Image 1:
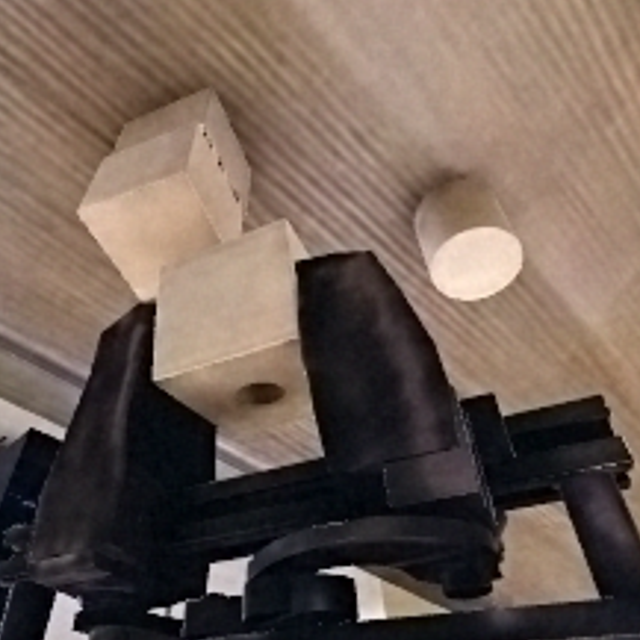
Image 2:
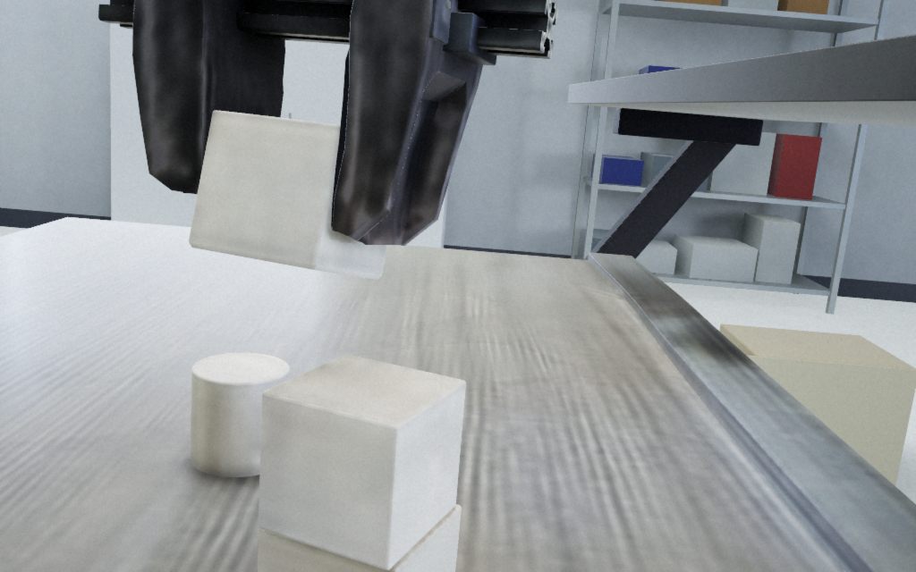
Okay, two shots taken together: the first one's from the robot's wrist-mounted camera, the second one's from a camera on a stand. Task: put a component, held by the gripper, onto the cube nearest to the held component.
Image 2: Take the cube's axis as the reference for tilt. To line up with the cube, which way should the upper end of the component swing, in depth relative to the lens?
Toward the lens

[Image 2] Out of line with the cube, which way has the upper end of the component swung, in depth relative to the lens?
Away from the lens

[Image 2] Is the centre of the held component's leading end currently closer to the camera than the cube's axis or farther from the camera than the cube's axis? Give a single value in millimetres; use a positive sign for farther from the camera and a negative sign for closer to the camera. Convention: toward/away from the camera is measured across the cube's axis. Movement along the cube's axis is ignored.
16.7

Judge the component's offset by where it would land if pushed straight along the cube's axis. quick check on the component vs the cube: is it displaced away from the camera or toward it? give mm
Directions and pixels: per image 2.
away from the camera, 16.7 mm

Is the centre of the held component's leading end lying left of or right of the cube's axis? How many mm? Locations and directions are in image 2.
17.0 mm left

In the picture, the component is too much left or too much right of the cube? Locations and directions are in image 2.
Too much left

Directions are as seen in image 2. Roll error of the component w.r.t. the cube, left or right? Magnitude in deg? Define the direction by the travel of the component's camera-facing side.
3 deg right

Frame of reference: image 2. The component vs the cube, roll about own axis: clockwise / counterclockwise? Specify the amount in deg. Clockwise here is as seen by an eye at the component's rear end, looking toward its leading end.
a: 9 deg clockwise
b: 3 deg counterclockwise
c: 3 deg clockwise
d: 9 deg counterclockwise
b

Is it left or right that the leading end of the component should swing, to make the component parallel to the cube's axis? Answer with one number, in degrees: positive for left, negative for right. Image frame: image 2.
-7

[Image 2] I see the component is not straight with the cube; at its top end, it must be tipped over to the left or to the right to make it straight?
It must be tipped to the left.

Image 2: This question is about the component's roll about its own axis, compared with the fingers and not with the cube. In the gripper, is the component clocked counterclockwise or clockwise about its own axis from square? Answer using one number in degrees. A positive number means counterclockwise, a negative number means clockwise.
1
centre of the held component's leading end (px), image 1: [252, 282]
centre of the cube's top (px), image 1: [160, 243]
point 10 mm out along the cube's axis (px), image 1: [154, 268]
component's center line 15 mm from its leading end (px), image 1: [255, 340]
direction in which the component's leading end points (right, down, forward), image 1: [-0.08, -0.83, 0.55]
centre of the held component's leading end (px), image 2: [289, 264]
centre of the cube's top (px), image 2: [369, 384]
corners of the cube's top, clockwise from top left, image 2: [259, 390], [345, 352], [468, 379], [398, 425]
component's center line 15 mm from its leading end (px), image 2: [302, 193]
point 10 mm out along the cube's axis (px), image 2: [372, 335]
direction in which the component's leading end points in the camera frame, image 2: [-0.18, 0.98, 0.00]
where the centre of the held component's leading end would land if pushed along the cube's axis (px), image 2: [286, 356]
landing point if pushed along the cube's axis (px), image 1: [254, 231]

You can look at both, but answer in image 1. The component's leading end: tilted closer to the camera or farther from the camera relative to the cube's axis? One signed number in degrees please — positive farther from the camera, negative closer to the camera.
-11

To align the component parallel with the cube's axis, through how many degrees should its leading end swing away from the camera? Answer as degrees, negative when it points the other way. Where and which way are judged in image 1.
11

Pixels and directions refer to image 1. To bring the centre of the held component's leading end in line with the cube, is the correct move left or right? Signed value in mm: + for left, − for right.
22.2
